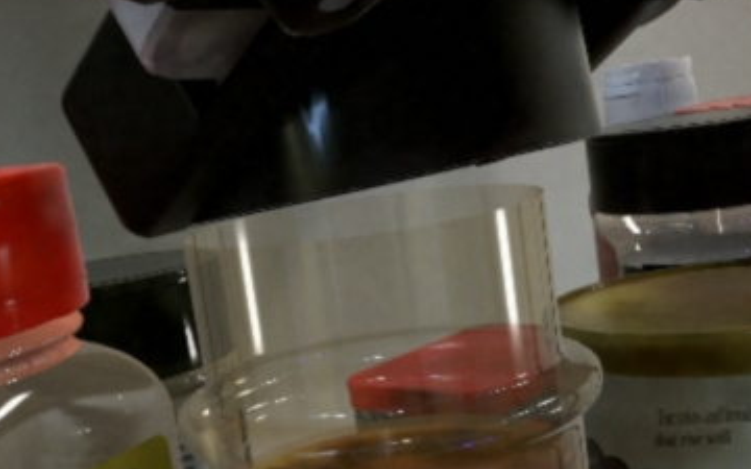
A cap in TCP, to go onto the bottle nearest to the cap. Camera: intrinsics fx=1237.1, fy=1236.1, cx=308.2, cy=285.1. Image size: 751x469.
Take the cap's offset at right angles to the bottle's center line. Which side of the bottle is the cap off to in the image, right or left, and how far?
Right, 3 mm

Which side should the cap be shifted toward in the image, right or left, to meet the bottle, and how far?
Left, 3 mm

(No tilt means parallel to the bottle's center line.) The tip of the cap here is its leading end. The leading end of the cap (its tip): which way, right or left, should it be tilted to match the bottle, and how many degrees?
Left, 4.4°

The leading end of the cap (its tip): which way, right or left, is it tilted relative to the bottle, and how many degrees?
Right, 4.4°

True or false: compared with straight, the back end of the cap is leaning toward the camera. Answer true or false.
false

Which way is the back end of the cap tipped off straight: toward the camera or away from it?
The back end is tipped away from the camera.

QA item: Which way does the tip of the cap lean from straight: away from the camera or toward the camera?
The tip leans 5.2° toward the camera.
